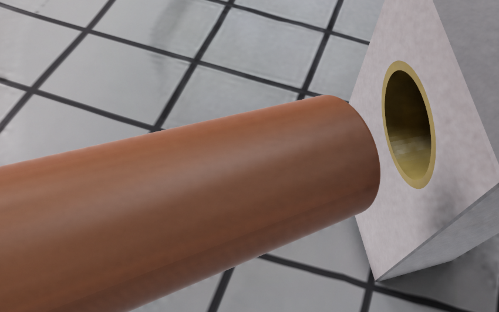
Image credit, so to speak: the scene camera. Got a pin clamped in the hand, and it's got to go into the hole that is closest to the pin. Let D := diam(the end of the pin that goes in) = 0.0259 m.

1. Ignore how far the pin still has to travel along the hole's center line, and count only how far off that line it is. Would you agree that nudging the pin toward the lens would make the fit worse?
Yes
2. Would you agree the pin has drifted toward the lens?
Yes
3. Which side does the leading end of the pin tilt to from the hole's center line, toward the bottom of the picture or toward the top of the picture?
up
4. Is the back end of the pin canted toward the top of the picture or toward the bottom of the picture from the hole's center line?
down
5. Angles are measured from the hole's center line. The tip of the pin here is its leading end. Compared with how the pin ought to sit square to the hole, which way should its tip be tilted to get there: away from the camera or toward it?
Toward it
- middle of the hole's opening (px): [405, 126]
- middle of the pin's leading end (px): [341, 154]
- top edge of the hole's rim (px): [395, 71]
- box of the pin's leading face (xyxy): [304, 93, 383, 212]
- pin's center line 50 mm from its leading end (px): [84, 237]
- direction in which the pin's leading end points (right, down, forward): [0.73, -0.29, 0.61]
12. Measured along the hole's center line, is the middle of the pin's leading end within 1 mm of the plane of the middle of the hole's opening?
no
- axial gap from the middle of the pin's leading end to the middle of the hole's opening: 19.8 mm
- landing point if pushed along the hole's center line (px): [425, 137]
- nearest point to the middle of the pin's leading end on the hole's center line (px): [327, 141]
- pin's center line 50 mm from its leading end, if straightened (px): [79, 207]
